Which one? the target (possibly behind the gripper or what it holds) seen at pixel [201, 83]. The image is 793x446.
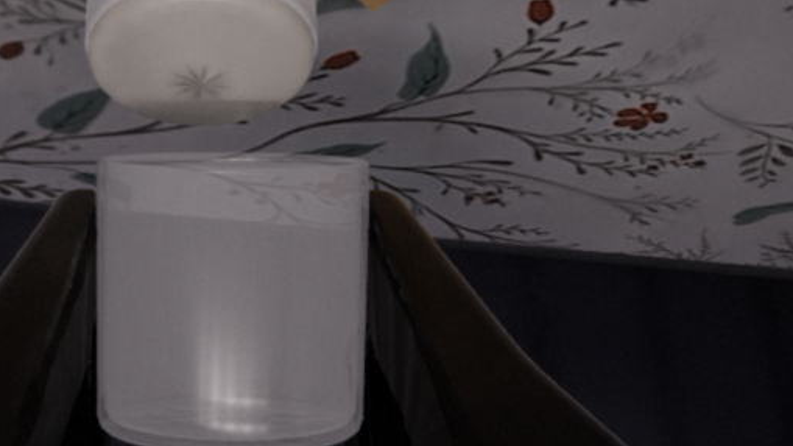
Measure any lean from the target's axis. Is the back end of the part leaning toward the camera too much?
No
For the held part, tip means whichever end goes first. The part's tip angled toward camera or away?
toward
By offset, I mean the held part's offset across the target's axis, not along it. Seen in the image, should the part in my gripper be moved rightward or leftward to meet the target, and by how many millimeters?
Leftward, 3 mm
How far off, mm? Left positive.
-3 mm
